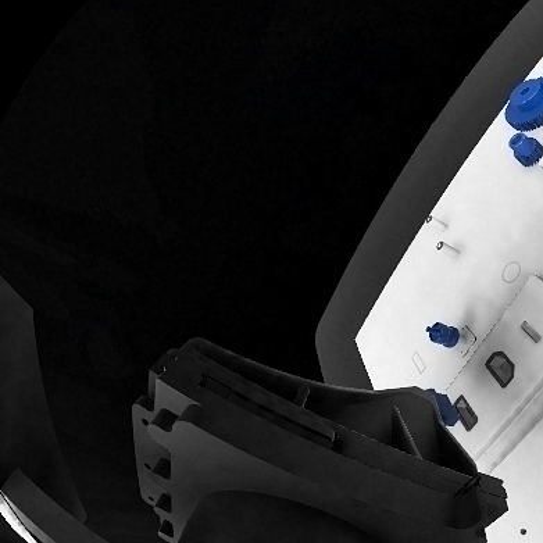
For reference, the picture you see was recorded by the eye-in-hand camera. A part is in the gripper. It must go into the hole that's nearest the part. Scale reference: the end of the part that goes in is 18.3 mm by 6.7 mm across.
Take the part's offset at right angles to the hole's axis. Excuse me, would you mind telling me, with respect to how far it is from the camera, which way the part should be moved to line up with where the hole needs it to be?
Farther from the camera
